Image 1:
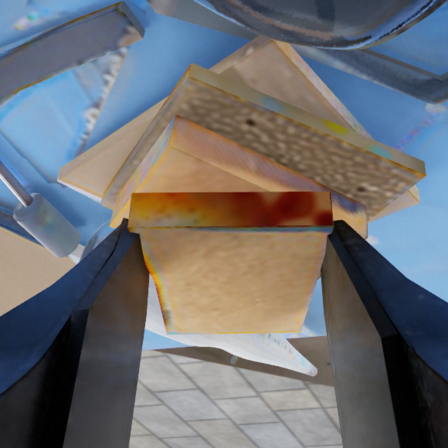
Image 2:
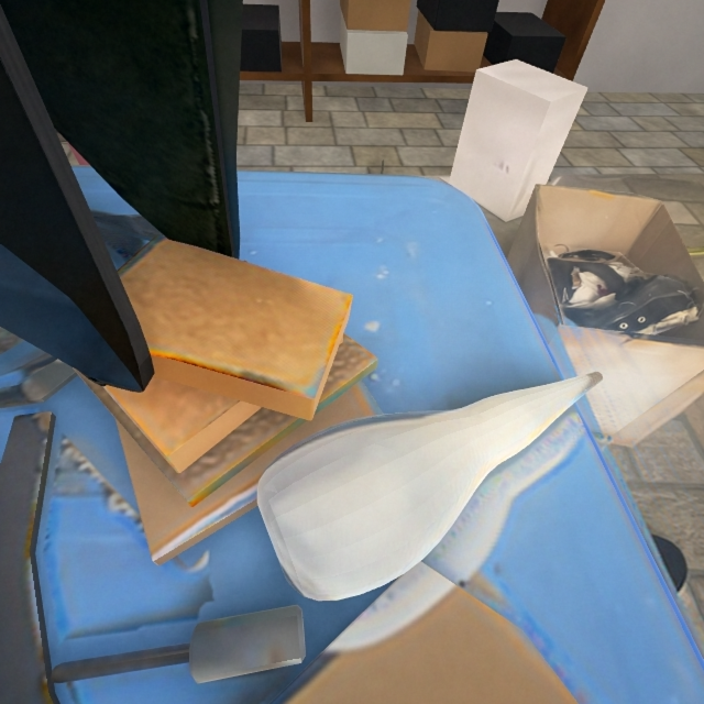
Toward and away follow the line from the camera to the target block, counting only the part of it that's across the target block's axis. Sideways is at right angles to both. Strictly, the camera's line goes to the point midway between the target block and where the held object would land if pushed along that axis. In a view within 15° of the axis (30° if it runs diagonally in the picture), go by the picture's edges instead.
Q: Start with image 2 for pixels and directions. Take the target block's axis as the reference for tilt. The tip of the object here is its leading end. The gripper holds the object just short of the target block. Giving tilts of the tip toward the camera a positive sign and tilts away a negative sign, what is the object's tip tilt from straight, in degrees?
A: +2°
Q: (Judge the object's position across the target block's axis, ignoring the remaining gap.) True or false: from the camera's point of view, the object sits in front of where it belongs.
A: True
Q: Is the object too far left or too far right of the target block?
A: right
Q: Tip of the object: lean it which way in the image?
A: Right
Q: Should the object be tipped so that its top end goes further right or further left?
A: left
